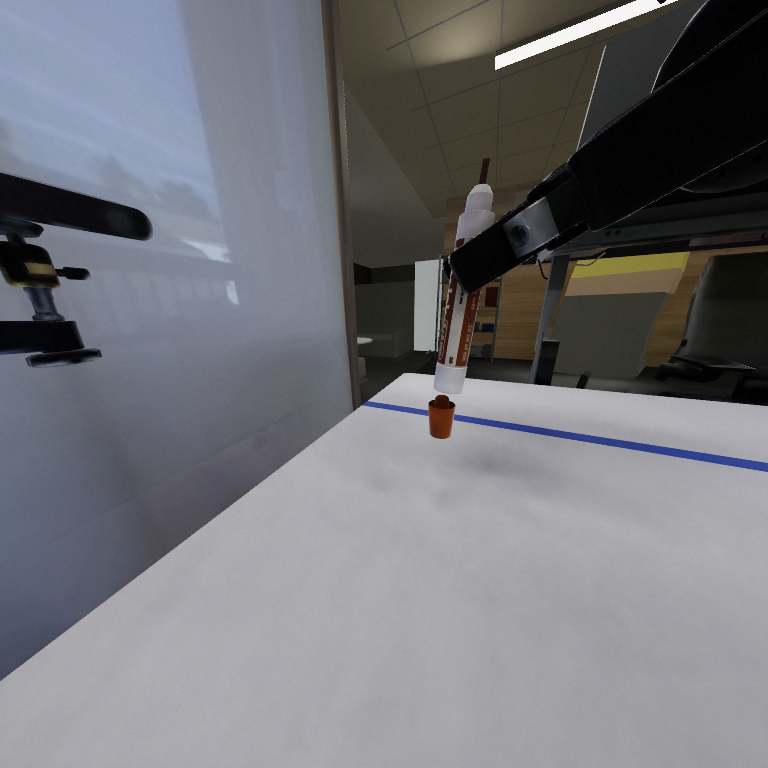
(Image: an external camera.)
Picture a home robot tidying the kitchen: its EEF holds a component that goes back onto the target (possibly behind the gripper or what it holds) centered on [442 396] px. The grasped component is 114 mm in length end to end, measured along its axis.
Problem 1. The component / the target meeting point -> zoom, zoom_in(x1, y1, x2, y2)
zoom_in(390, 340, 490, 440)
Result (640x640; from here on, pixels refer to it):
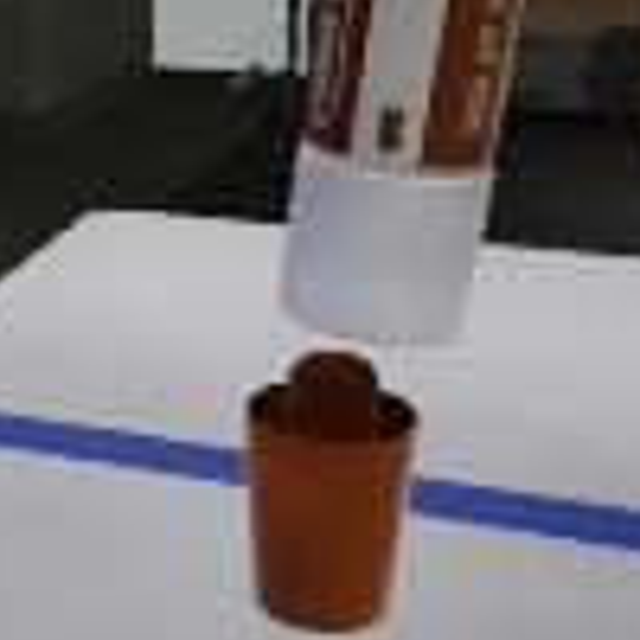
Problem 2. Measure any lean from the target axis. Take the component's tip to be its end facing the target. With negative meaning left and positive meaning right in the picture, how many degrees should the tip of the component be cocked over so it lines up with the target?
5.2°
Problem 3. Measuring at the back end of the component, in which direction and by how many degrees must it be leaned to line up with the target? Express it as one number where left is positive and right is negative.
+5.2°
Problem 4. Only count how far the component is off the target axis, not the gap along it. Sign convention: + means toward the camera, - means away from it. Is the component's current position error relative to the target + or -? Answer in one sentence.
The error is +.
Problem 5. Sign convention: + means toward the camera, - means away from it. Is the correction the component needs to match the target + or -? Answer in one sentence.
The correction is -.
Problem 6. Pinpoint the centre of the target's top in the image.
[334, 361]
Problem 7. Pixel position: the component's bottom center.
[368, 315]
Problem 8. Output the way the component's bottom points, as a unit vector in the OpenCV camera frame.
[-0.07, 0.94, 0.32]
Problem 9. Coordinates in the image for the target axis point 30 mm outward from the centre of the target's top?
[351, 77]
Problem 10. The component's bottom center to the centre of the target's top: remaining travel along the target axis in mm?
7.8 mm
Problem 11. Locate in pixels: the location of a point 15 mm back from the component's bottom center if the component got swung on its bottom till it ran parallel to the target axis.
[379, 166]
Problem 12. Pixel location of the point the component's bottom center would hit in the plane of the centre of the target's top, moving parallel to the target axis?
[363, 389]
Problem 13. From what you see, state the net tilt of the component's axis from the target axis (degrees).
5.2
